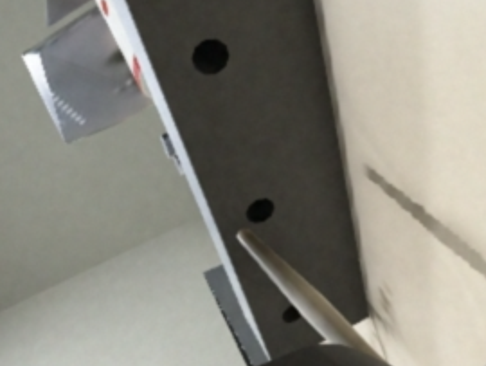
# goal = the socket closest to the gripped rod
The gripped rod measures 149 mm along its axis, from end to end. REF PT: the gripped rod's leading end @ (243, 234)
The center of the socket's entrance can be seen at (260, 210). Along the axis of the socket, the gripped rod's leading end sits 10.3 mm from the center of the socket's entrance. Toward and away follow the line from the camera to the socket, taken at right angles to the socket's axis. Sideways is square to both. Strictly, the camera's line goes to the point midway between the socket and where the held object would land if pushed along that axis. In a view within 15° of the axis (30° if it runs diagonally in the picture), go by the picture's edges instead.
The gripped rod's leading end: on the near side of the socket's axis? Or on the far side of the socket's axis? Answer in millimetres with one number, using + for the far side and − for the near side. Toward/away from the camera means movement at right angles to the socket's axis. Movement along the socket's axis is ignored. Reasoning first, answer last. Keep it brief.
Leading end at (243, 234), socket at (260, 210)
Gap along the axis ≈ 10.3 mm
Pushed straight in, it lands at (230, 214)
Its miss has a component of 14.1 px to the near side
Scale that way ≈ 2.52 px/mm
Offset = 14.1 / 2.52 = 5.6 mm
So: -5.6
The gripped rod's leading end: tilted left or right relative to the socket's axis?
Left
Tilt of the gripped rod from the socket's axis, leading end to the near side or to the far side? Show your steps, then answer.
Leading end at (243, 234)
30 mm back along its center line: (297, 290)
If it were straight, that would be at (289, 305)
The difference has a component of 6.9 px to the near side
At about 2.6 px/mm, that's 6.9 / 2.6 = 2.7 mm
Its rear end leans asin(2.7 / 30) = 5° that way, so its leading end points to the far side
So: Far side
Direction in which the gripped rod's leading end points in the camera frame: [-0.47, -0.44, 0.77]
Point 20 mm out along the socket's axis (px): (288, 250)
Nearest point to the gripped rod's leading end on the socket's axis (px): (274, 230)
